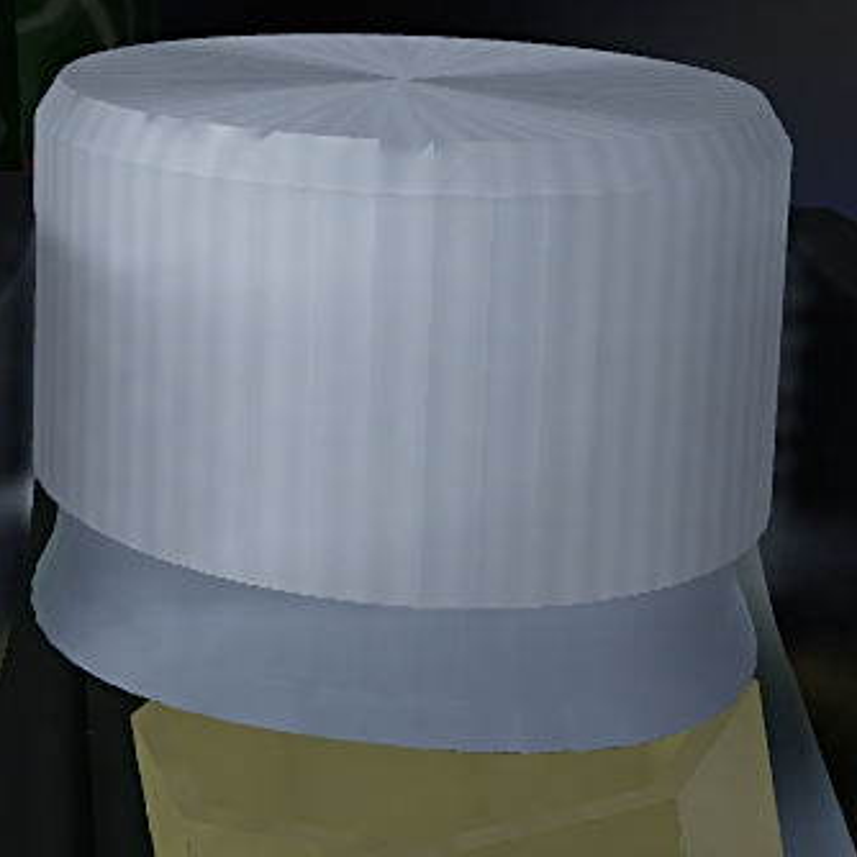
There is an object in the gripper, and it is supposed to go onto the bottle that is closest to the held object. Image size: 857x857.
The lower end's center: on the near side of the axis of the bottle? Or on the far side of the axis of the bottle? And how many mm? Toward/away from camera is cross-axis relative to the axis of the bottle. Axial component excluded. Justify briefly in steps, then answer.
Lower end at (384, 581), bottle at (430, 698)
Gap along the axis ≈ 5.4 mm
Pushed straight on, it lands at (400, 680)
Its miss has a component of 21.7 px to the far side
Scale that way ≈ 8.61 px/mm
Offset = 21.7 / 8.61 = 2.5 mm
So: far side, 2.5 mm
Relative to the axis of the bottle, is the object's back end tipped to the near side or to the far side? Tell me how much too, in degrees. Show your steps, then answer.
If it were straight, the object would be seen about 68° from end-on
It's seen about 68° from end-on
Its back end leans 68 - 68 = 0°
So: 0 degrees
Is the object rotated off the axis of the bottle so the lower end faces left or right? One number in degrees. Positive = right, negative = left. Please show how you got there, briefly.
Lower end at (384, 581)
20 mm back along its center line: (397, 203)
If it were straight, that would be at (323, 206)
The difference has a component of 73.7 px right
At about 19.97 px/mm, that's 73.7 / 19.97 = 3.7 mm
Its back end leans asin(3.7 / 20) = 11° that way, so its lower end points left
So: -11
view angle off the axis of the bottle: 65 degrees
